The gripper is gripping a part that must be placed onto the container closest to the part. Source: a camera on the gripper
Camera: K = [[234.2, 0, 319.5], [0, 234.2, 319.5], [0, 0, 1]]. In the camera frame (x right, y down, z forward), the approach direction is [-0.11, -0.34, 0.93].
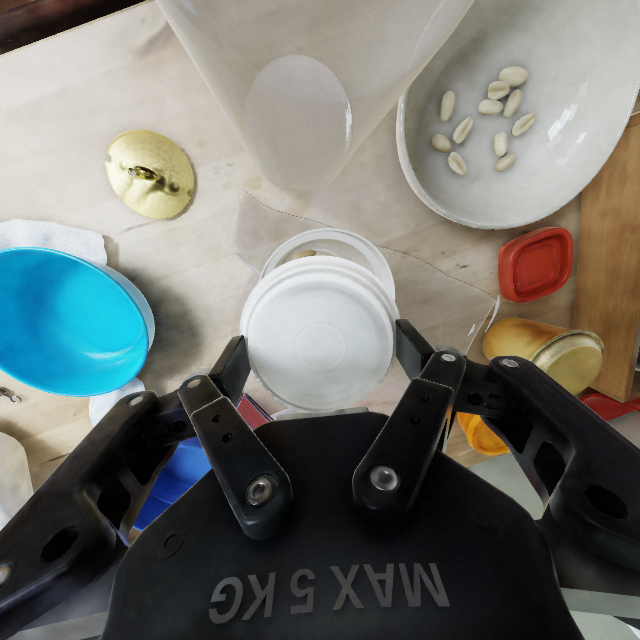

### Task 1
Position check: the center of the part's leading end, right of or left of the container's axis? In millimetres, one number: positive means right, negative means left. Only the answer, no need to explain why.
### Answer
-12.3

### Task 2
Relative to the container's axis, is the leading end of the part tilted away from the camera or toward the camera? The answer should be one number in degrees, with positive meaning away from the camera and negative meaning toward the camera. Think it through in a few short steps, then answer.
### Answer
Leading end at (319, 340)
10 mm back along its center line: (319, 347)
If it were straight, that would be at (321, 348)
The difference has a component of 1.9 px toward the camera
At about 1.59 px/mm, that's 1.9 / 1.59 = 1.2 mm
Its back end leans asin(1.2 / 10) = 7° that way, so its leading end points away from the camera
=> +7

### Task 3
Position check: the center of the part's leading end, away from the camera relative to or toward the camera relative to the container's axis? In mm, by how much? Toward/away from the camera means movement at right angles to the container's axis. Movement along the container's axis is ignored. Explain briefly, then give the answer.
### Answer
Leading end at (319, 340), container at (327, 304)
Gap along the axis ≈ 18.7 mm
Pushed straight on, it lands at (316, 329)
Its miss has a component of 19.5 px away from the camera
Scale that way ≈ 1.41 px/mm
Offset = 19.5 / 1.41 = 13.8 mm
=> away, 13.8 mm

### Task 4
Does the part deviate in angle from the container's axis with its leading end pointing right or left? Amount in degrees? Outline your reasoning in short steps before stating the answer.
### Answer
Leading end at (319, 340)
10 mm back along its center line: (319, 347)
If it were straight, that would be at (321, 348)
The difference has a component of 1.3 px left
At about 1.78 px/mm, that's 1.3 / 1.78 = 0.7 mm
Its back end leans asin(0.7 / 10) = 4° that way, so its leading end points right
=> right, 4 degrees

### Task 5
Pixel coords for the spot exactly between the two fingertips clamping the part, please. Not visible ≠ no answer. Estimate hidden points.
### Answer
(320, 332)

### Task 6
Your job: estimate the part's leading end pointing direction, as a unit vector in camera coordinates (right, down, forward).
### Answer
[0.00, -0.26, 0.97]

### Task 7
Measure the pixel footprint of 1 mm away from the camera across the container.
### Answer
1.5

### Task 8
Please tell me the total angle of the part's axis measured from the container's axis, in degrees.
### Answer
8 degrees
